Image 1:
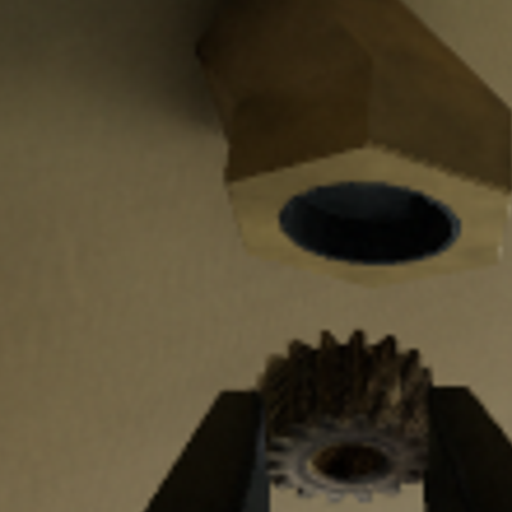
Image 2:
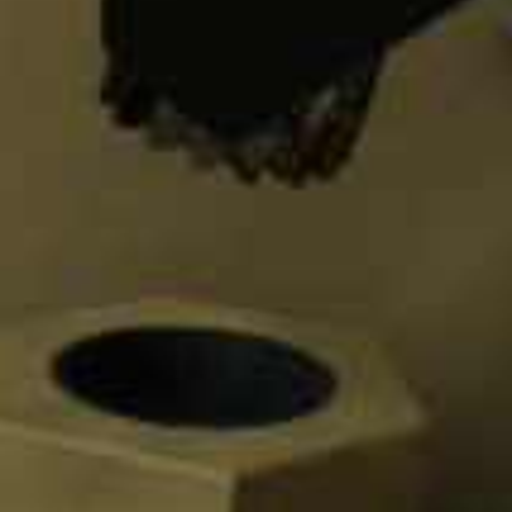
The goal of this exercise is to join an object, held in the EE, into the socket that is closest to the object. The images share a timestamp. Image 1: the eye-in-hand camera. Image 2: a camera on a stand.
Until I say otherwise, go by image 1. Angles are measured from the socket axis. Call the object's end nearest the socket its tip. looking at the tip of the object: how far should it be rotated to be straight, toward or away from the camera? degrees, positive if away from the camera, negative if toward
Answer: -16°
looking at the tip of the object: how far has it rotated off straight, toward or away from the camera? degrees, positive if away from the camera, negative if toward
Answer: +16°
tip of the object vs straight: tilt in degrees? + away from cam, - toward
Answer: +16°
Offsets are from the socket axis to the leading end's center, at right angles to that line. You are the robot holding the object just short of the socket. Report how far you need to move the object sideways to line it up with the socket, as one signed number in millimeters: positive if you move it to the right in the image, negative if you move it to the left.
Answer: +1.8 mm
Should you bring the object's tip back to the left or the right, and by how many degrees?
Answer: The right, 5°
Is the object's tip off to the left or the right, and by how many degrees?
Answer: The left, 5°
